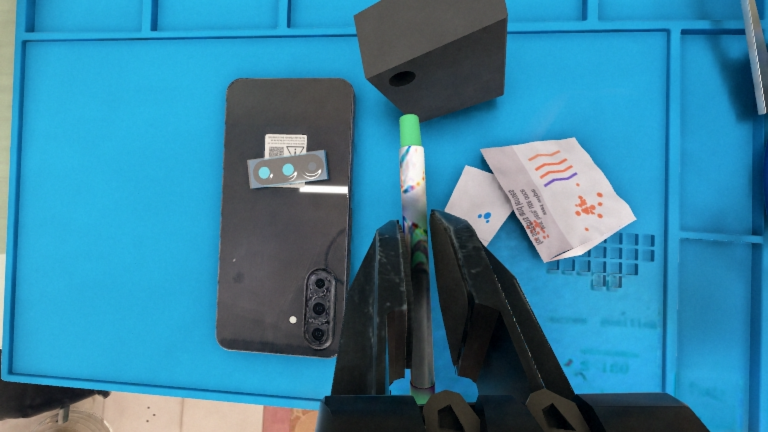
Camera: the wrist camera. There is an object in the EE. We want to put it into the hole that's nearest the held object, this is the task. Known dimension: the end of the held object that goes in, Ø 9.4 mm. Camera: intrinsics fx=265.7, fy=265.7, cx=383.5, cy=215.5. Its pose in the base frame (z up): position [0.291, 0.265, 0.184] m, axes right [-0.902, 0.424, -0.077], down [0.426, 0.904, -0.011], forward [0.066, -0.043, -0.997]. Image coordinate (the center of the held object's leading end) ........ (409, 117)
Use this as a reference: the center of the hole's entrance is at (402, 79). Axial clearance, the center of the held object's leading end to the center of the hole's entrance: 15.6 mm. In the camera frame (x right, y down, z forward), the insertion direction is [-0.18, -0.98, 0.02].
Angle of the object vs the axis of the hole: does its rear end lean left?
yes
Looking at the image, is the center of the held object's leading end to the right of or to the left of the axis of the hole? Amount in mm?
left, 0.1 mm
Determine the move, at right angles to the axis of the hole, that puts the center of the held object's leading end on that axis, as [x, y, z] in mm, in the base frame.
[-0.3, 0.1, -1.8]
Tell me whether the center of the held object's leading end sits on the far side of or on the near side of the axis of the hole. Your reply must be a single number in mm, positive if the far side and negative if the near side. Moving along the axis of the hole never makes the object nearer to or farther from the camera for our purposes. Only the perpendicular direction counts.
-1.8
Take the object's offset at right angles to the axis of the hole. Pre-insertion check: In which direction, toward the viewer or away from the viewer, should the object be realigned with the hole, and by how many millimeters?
Away from the viewer, 1.8 mm
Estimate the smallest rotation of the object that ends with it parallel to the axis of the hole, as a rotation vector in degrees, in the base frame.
[0, 0, 8]
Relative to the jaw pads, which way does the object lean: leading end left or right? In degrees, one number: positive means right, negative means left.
-1
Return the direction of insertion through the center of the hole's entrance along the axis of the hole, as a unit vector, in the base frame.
[-0.25, -0.97, 0.00]
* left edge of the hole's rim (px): (388, 82)
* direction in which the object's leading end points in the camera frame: [-0.04, -1.00, 0.01]
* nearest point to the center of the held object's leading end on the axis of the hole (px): (409, 118)
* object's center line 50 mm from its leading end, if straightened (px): (433, 247)
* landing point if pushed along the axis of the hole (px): (401, 76)
